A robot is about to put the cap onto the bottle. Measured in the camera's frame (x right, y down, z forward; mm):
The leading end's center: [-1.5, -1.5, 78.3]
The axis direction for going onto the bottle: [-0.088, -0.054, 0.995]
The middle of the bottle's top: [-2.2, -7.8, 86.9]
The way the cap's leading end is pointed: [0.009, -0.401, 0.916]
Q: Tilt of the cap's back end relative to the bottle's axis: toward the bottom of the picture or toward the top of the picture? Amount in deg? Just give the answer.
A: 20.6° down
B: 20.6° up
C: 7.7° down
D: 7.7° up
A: A
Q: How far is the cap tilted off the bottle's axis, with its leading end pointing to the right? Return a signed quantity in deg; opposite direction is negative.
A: 5.2
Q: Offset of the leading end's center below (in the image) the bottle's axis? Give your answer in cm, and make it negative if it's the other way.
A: 0.58
